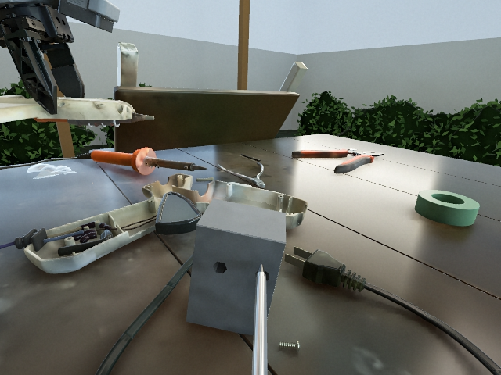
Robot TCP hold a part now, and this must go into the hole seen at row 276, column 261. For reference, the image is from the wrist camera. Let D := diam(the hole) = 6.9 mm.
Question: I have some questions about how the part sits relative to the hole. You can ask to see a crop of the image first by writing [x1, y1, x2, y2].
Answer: [180, 200, 290, 310]
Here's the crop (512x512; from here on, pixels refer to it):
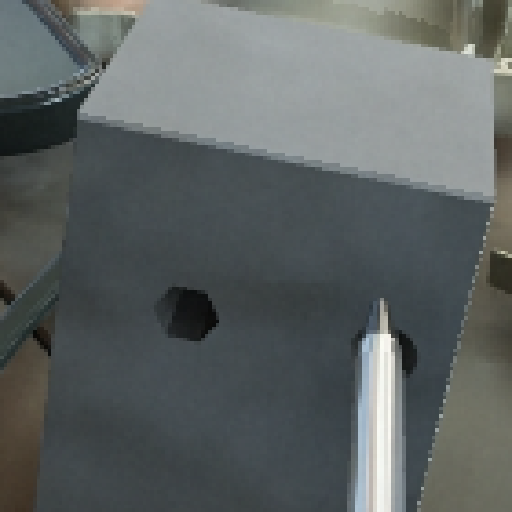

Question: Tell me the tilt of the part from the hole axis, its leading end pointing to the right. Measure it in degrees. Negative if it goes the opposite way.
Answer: -3.9

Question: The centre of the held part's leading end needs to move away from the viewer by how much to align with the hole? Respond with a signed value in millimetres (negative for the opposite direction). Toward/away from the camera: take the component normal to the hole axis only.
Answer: 8.0

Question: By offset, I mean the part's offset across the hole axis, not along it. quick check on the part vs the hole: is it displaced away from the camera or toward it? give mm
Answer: toward the camera, 8.0 mm

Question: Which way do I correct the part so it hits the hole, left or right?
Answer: right
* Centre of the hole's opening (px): (382, 355)
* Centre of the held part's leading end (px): (379, 302)
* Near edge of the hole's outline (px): (385, 326)
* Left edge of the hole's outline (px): (347, 350)
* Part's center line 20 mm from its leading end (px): (378, 456)
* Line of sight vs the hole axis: 37.7 deg
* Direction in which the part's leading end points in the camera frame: [0.04, -0.36, 0.93]
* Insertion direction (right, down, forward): [0.11, -0.34, 0.94]
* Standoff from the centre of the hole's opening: 2.5 mm
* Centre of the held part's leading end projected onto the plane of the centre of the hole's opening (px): (381, 286)
